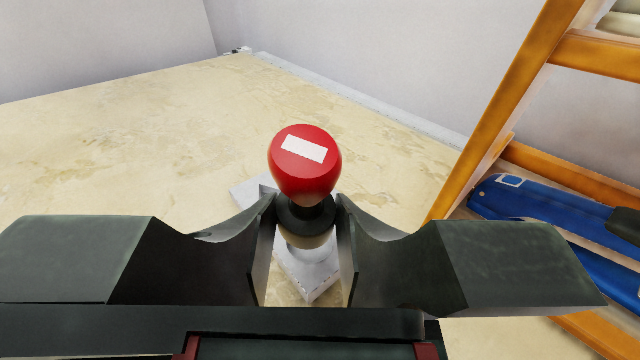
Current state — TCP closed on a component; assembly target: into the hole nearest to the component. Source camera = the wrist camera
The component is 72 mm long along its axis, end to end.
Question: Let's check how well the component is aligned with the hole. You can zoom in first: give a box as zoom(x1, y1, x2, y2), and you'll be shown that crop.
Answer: zoom(200, 90, 440, 330)
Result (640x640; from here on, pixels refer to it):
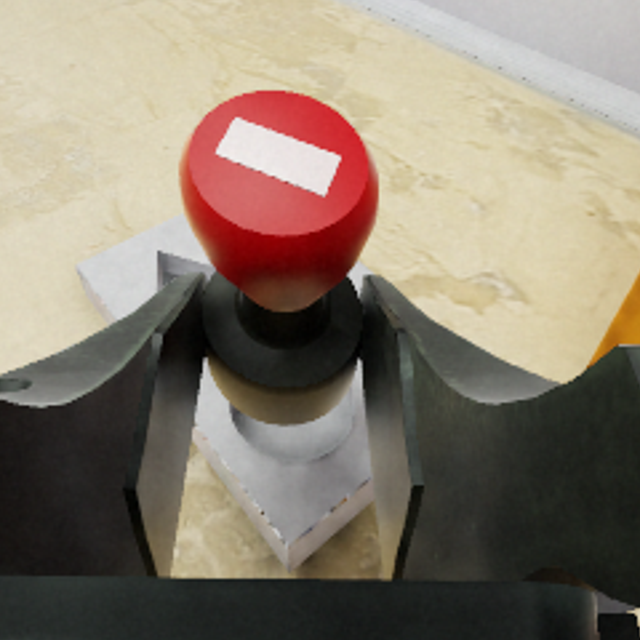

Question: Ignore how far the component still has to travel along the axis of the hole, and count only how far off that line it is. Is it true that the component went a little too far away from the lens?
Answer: No

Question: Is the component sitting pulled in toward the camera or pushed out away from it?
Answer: Pulled in toward the camera, 10 mm.

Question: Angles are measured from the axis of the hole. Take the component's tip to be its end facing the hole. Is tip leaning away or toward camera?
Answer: away

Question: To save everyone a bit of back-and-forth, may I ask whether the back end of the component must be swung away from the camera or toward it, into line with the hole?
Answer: Away
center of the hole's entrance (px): x=291, y=399
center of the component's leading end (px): x=281, y=351
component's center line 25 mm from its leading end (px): x=278, y=303
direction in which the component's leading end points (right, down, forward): [-0.02, 0.57, 0.82]
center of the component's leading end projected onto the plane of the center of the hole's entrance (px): x=285, y=429
